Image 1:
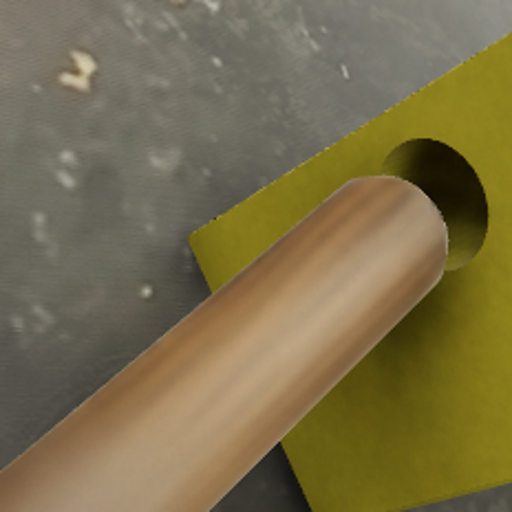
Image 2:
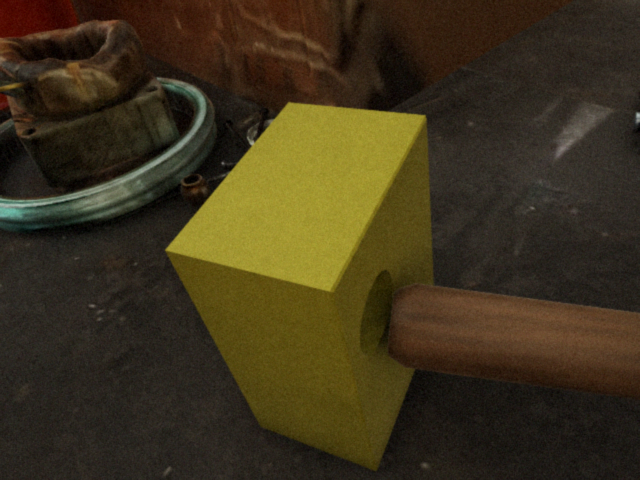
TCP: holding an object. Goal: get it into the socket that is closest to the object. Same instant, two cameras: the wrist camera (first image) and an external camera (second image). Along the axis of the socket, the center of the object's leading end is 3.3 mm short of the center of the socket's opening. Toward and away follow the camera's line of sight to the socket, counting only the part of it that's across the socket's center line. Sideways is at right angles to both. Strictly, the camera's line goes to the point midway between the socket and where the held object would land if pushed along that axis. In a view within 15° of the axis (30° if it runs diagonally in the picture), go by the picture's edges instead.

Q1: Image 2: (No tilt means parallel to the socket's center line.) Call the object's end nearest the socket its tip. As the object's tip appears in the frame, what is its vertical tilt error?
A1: Tip tilted down
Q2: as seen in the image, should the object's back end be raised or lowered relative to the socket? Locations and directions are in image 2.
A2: it should be lowered.
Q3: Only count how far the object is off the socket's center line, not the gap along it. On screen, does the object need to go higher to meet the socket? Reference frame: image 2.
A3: Yes
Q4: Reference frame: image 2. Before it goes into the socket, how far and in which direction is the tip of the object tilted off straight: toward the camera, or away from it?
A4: 15° toward the camera
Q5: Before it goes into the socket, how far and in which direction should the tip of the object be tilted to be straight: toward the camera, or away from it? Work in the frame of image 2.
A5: 15° away from the camera
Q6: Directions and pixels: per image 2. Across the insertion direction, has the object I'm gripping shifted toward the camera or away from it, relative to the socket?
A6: It has shifted away from the camera.
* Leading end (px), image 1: (405, 219)
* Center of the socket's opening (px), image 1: (430, 205)
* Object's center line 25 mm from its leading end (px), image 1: (310, 306)
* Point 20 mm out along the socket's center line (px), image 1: (352, 237)
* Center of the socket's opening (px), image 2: (377, 312)
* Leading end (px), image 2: (390, 322)
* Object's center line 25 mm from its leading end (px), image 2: (487, 335)
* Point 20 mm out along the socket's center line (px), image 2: (453, 332)
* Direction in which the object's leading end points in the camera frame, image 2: [-0.98, -0.12, 0.14]
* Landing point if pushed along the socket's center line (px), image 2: (378, 319)
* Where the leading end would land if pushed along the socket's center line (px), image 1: (417, 214)
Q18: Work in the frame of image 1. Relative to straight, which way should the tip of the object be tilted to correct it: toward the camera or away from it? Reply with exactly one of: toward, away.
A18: away
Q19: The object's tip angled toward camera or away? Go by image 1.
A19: toward
